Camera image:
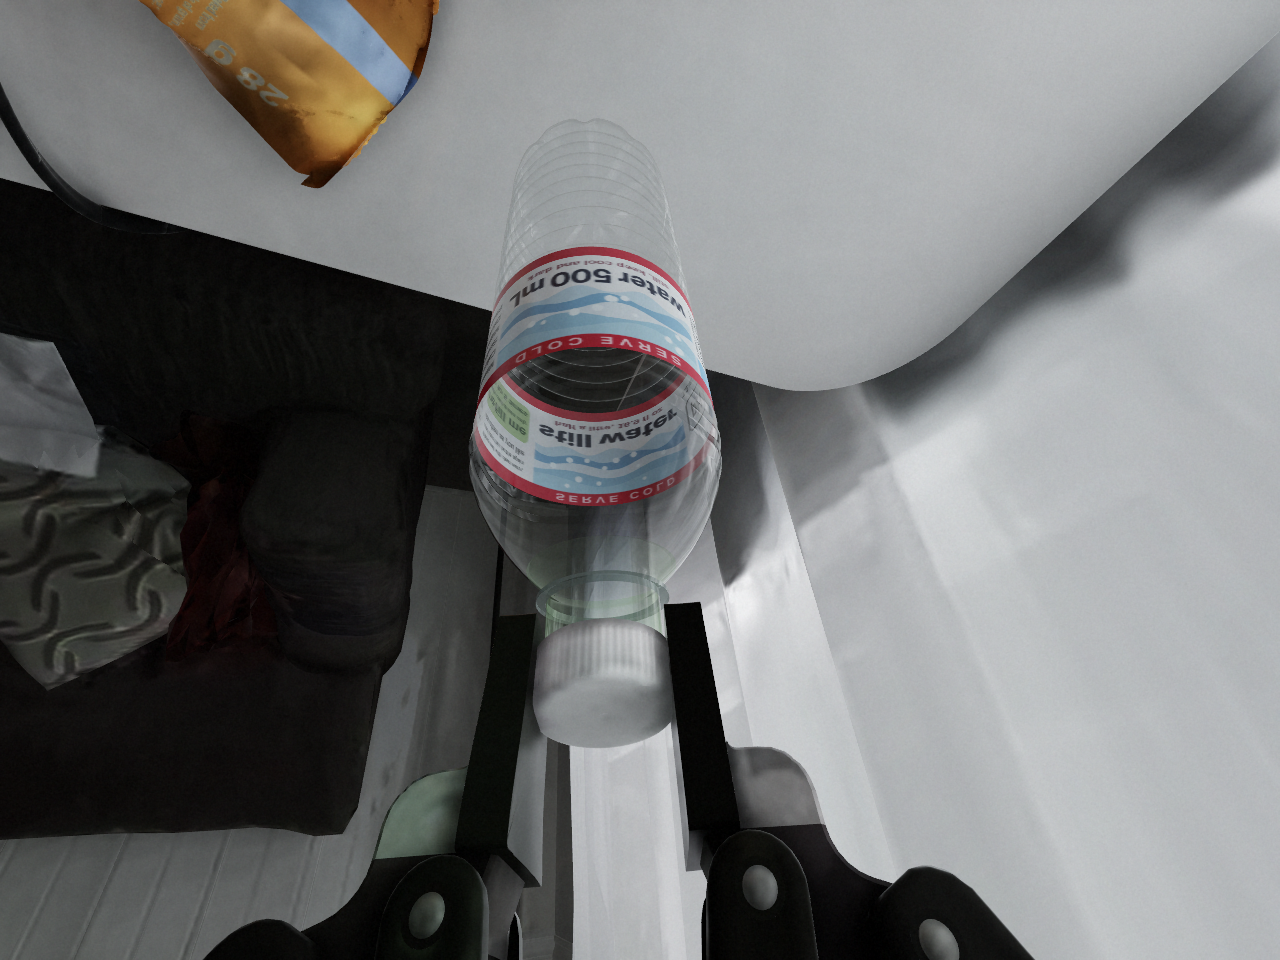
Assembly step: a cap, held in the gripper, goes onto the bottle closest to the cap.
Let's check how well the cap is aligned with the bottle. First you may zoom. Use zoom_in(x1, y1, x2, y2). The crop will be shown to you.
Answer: zoom_in(460, 530, 700, 770)
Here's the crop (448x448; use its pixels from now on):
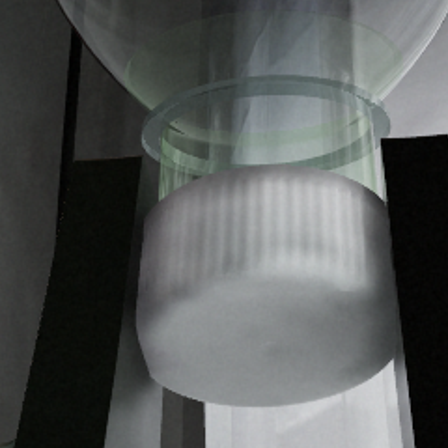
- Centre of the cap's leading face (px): (269, 244)
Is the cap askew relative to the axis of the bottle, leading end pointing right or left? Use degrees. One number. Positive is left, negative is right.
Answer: -1
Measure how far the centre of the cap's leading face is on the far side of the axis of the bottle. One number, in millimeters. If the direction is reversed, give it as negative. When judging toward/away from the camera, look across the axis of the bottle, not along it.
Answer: 0
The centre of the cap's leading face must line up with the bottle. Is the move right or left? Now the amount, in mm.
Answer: 0 mm
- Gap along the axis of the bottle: 11 mm
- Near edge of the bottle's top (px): (265, 87)
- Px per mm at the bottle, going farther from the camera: 3.3
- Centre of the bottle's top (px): (267, 140)
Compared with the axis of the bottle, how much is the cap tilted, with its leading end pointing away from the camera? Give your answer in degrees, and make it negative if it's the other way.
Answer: 16
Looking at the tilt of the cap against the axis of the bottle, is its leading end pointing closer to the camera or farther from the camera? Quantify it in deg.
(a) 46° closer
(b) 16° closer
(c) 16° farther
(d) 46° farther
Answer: c
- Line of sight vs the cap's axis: 58°
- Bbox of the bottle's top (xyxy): [140, 87, 390, 182]
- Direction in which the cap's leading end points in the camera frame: [-0.07, -0.62, 0.78]
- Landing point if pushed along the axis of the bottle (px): (265, 139)
